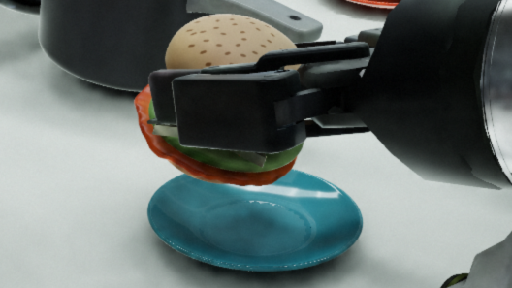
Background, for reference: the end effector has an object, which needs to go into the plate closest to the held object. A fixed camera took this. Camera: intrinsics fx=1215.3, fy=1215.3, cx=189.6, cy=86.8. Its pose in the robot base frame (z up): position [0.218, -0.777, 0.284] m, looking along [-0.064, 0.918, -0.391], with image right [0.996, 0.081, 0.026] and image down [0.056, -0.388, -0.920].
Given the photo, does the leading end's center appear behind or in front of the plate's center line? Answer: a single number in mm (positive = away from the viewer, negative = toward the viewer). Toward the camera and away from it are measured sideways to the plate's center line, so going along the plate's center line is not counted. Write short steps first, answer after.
Leading end at (206, 150), plate at (255, 211)
Gap along the axis ≈ 21.7 mm
Pushed straight in, it lands at (204, 191)
Its miss has a component of 17.5 px away from the viewer
Scale that way ≈ 1.01 px/mm
Offset = 17.5 / 1.01 = 17.3 mm
=> +17.3
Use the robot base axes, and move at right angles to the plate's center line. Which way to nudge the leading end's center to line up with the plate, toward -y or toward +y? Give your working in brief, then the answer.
Move to the right ≈ 24.0 mm, along [1.00, 0.03, 0.00]
Move away from the viewer ≈ -17.2 mm, along [-0.03, 1.00, 0.00]
y: 24.0 × 0.03 + -17.2 × 1.0 = -16.5 mm
=> -y
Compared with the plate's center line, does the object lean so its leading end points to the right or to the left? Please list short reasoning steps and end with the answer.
Leading end at (206, 150)
50 mm back along its center line: (238, 66)
If it were straight, that would be at (209, 51)
The difference has a component of 29.7 px to the right
At about 2.22 px/mm, that's 29.7 / 2.22 = 13.4 mm
Its rear end leans asin(13.4 / 50) = 16° that way, so its leading end points to the left
=> Left
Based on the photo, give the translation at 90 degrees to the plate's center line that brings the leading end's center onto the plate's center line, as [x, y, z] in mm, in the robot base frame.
[24.5, -16.5, 0.0]
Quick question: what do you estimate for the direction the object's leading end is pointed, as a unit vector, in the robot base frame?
[-0.27, 0.19, -0.94]
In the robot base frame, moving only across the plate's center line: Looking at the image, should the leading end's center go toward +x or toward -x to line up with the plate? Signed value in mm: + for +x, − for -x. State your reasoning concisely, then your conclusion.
Move to the right ≈ 24.0 mm, along [1.00, 0.03, 0.00]
Move away from the viewer ≈ -17.2 mm, along [-0.03, 1.00, 0.00]
x: 24.0 × 1.0 + -17.2 × -0.03 = 24.5 mm
=> +24.5
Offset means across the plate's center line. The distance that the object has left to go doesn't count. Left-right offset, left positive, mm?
24.0 mm
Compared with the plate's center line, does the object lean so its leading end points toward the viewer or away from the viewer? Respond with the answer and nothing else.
Away
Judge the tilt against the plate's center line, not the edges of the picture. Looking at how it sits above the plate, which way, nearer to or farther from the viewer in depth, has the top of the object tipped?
Toward the viewer
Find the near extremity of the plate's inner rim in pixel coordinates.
(254, 264)
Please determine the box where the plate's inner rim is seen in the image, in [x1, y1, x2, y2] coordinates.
[153, 165, 356, 264]
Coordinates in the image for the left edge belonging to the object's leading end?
(155, 136)
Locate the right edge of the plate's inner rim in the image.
(357, 216)
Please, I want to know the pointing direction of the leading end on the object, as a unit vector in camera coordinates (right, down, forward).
[-0.28, 0.78, 0.56]
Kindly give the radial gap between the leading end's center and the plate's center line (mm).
29.5
